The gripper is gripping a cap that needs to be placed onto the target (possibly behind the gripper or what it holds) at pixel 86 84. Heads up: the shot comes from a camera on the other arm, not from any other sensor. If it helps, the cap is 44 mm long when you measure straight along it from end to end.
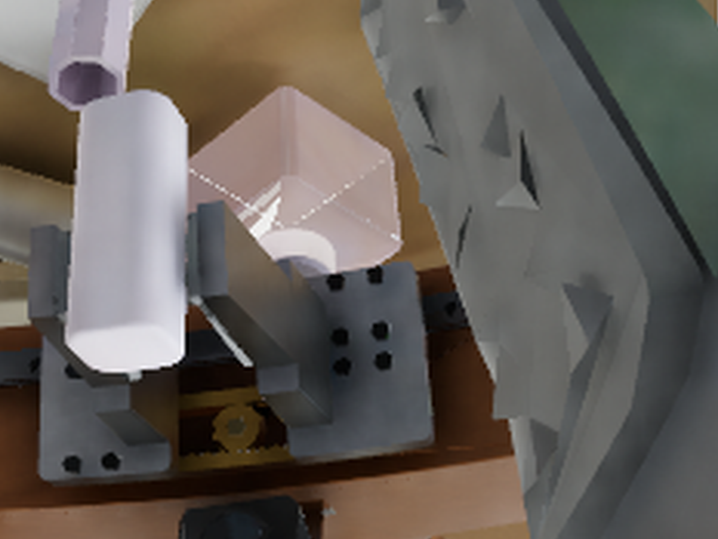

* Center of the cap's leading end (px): [133, 119]
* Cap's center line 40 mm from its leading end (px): [126, 331]
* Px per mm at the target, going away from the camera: 4.1
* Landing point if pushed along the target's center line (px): [137, 83]
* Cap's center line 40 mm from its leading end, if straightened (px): [114, 304]

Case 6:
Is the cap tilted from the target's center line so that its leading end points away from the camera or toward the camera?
Toward

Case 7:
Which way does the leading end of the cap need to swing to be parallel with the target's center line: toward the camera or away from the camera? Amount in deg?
Away, 11 degrees

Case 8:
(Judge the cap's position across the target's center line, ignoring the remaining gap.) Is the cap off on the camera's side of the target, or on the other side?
the camera's side

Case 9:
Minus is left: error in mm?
9 mm

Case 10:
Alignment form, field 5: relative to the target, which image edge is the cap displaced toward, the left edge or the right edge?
Right edge
